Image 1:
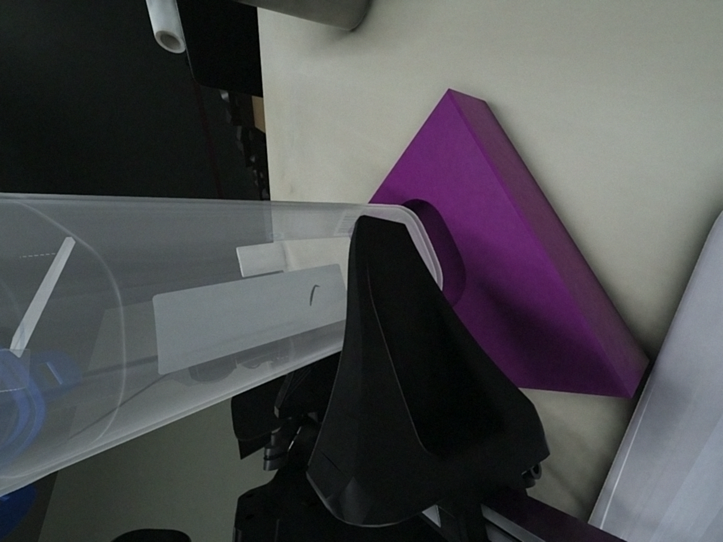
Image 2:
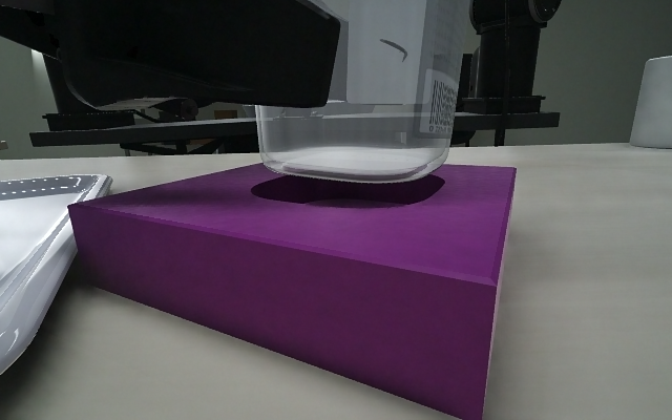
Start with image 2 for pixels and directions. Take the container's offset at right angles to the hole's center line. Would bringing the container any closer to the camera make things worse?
No
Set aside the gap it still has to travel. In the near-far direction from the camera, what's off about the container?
It's too far from the camera.
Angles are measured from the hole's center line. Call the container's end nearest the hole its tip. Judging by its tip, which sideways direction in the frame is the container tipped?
Left
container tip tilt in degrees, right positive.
-1.8
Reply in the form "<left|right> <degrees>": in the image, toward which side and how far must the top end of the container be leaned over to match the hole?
left 1.8
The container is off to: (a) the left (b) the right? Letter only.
b
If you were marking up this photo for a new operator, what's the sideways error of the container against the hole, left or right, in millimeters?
Right, 2.3 mm
